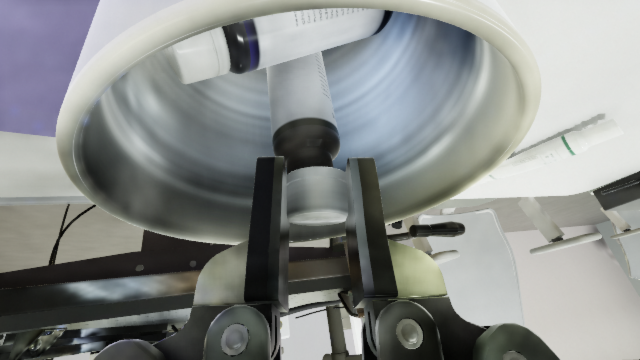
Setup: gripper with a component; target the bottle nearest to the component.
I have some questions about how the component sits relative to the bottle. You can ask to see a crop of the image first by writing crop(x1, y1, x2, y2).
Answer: crop(250, 130, 370, 250)
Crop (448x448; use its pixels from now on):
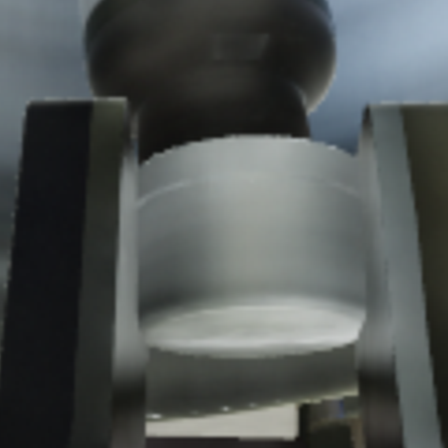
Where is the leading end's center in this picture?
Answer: (250, 183)
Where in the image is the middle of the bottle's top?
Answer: (226, 161)
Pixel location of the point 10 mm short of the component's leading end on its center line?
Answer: (253, 293)
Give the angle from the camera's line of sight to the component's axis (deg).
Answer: 69°
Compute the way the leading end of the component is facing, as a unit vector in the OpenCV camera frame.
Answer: [-0.03, -0.93, 0.36]
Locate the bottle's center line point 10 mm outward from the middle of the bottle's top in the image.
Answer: (241, 261)
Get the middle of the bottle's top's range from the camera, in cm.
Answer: 9.3 cm
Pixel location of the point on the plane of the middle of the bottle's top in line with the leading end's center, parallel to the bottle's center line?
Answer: (244, 149)
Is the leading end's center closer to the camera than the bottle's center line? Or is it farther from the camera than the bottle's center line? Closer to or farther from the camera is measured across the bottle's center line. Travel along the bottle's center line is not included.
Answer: closer
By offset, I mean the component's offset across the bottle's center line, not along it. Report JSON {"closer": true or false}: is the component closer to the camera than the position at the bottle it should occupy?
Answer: {"closer": true}
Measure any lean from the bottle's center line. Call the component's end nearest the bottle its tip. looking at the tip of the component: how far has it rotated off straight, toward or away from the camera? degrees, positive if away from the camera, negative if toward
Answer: -5°
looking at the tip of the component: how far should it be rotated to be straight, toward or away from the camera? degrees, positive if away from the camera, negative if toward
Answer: +5°
